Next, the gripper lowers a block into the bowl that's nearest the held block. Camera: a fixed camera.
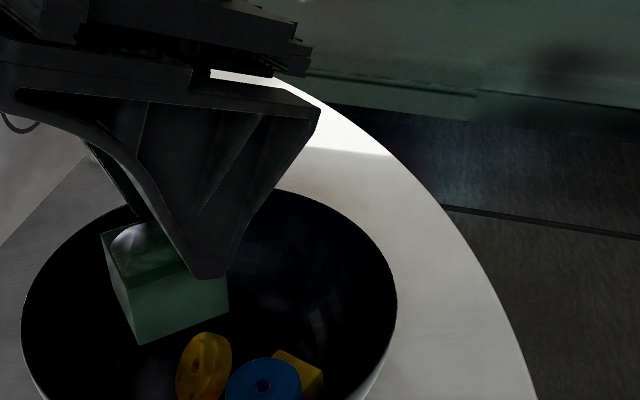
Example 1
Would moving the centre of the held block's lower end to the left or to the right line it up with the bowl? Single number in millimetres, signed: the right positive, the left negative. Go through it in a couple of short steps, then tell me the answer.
Leading end at (170, 299), bowl at (215, 287)
Gap along the axis ≈ 20.6 mm
Pushed straight in, it lands at (175, 334)
Its miss has a component of 44.8 px to the left
Scale that way ≈ 2.25 px/mm
Offset = 44.8 / 2.25 = 19.9 mm
So: 19.9
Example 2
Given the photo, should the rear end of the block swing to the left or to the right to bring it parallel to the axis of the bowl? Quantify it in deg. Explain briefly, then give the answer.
Leading end at (170, 299)
30 mm back along its center line: (161, 244)
If it were straight, that would be at (162, 244)
The difference has a component of 1.5 px to the left
At about 2.65 px/mm, that's 1.5 / 2.65 = 0.6 mm
Its rear end leans asin(0.6 / 30) = 1° that way, so its leading end points to the right
So: Right, 1 degree
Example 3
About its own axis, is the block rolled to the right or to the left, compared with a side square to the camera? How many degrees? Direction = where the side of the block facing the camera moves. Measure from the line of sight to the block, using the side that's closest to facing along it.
Right, 13 degrees
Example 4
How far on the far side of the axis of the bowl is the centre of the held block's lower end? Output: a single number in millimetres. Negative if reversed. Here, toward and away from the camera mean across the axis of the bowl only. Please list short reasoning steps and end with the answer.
Leading end at (170, 299), bowl at (215, 287)
Gap along the axis ≈ 20.6 mm
Pushed straight in, it lands at (175, 334)
Its miss has a component of 40.8 px nearer to the camera
Scale that way ≈ 1.58 px/mm
Offset = 40.8 / 1.58 = 25.8 mm
So: -25.8
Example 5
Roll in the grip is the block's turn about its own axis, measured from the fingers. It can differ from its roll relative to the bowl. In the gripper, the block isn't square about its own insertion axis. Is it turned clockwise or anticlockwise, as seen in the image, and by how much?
clockwise, 10°
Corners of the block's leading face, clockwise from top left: (112, 288), (197, 259), (230, 312), (139, 347)
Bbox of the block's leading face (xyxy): [112, 259, 230, 347]
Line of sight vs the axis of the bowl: 47 degrees
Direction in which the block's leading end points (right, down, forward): [-0.02, 0.81, 0.59]
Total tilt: 1 degree
